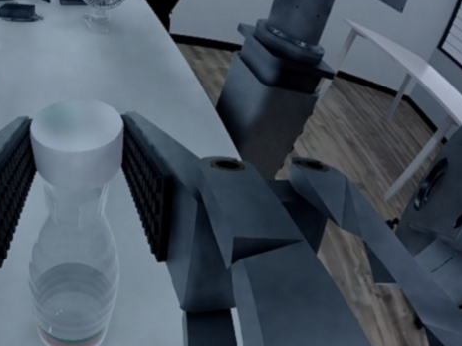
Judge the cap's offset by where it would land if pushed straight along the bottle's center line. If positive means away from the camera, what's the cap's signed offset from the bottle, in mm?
-3.9 mm
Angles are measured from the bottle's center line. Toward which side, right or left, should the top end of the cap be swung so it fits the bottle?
right
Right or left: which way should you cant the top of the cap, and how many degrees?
Right, 5 degrees
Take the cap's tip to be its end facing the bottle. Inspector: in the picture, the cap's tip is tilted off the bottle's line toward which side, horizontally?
Right
